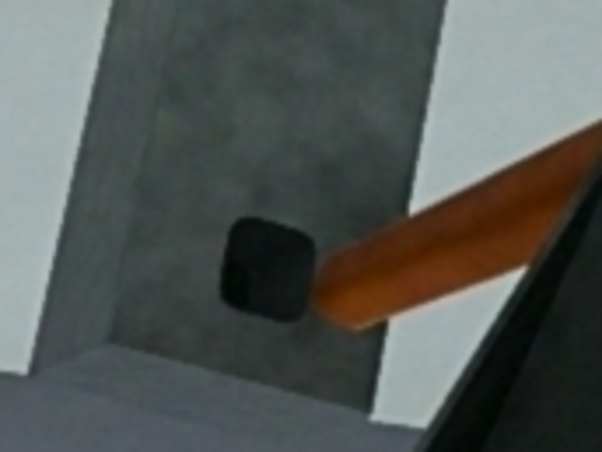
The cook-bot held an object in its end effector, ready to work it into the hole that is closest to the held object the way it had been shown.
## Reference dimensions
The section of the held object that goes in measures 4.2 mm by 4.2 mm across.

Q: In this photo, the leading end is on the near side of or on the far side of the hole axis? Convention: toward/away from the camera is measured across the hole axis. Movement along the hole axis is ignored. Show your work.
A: Leading end at [341, 293], hole at [268, 269]
Gap along the axis ≈ 4.3 mm
Pushed straight in, it lands at [314, 304]
Its miss has a component of 29.4 px to the far side
Scale that way ≈ 14.57 px/mm
Offset = 29.4 / 14.57 = 2.0 mm
=> far side
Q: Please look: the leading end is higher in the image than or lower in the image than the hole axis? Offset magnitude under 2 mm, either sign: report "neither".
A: lower
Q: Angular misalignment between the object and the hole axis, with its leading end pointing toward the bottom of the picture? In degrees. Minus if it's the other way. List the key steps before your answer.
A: Leading end at [341, 293]
20 mm back along its center line: [489, 228]
If it were straight, that would be at [487, 236]
The difference has a component of 6.0 px toward the top of the picture
At about 18.17 px/mm, that's 6.0 / 18.17 = 0.3 mm
Its back end leans asin(0.3 / 20) = 1° that way, so its leading end points toward the bottom of the picture
=> 1
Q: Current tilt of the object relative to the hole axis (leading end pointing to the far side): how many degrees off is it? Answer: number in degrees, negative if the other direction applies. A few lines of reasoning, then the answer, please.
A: Leading end at [341, 293]
20 mm back along its center line: [489, 228]
If it were straight, that would be at [487, 236]
The difference has a component of 5.3 px to the far side
At about 15.84 px/mm, that's 5.3 / 15.84 = 0.3 mm
Its back end leans asin(0.3 / 20) = 1° that way, so its leading end points to the near side
=> -1
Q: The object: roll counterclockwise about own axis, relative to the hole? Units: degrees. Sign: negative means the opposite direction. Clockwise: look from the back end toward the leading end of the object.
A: -14
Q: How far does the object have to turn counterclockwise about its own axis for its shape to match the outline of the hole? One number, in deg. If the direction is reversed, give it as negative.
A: 14
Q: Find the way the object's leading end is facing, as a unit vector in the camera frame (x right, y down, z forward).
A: [-0.44, 0.28, 0.85]
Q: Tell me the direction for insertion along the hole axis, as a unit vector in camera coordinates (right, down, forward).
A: [-0.44, 0.26, 0.86]
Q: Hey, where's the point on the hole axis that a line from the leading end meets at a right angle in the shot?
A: [294, 257]
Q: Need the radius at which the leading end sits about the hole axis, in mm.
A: 3.7
